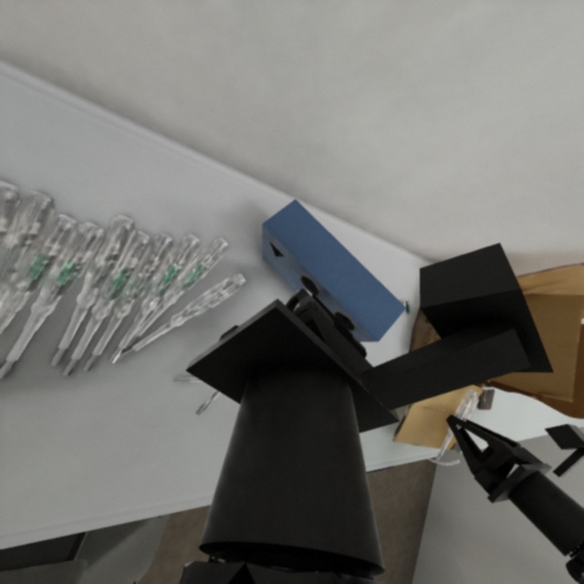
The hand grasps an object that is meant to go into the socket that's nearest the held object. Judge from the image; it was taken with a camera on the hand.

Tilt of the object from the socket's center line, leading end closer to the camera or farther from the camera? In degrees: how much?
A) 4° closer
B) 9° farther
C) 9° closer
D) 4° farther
C
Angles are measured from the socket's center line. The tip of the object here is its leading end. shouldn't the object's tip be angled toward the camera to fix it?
no
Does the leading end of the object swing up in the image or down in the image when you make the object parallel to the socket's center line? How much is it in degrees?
down, 4°
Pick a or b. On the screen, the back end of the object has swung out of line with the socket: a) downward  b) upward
a
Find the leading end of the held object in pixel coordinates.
(308, 291)
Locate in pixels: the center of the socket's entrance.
(309, 285)
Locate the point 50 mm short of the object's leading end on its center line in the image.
(272, 331)
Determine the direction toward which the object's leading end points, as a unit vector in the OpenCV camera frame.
[0.67, -0.73, 0.12]
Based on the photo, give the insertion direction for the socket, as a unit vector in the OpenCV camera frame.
[0.71, -0.65, 0.27]
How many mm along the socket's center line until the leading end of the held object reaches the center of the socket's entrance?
5.5 mm
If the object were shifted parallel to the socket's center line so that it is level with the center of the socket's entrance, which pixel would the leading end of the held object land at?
(312, 288)
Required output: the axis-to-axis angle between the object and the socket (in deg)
10°
